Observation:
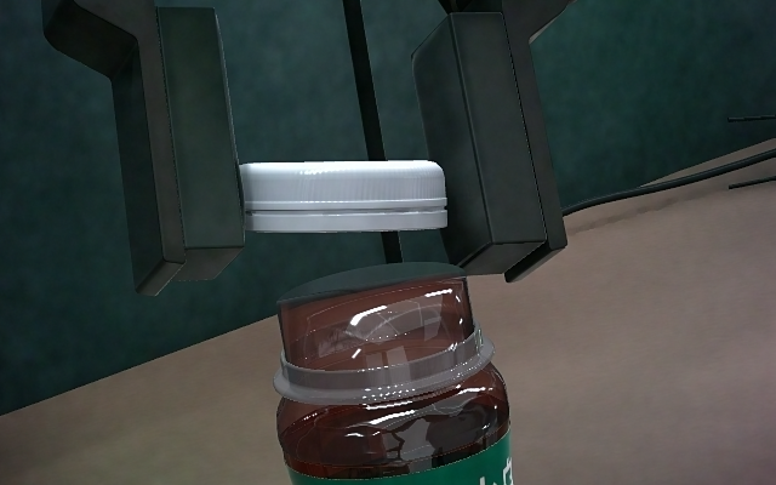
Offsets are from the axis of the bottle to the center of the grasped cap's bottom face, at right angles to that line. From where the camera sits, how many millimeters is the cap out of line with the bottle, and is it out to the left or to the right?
4.1 mm, to the left

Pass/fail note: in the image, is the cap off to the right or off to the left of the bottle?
Off to the left

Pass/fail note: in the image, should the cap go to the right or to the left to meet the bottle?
To the right

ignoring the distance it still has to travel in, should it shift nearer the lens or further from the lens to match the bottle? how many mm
nearer the lens, 5.1 mm

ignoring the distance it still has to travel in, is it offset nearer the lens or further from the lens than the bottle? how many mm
further from the lens, 5.1 mm

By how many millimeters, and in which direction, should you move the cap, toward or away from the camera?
5.1 mm toward the camera

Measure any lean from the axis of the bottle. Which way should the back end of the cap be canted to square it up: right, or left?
It should be canted left.

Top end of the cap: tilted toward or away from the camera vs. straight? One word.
away

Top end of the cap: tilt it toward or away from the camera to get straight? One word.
toward

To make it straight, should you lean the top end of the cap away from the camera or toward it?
toward
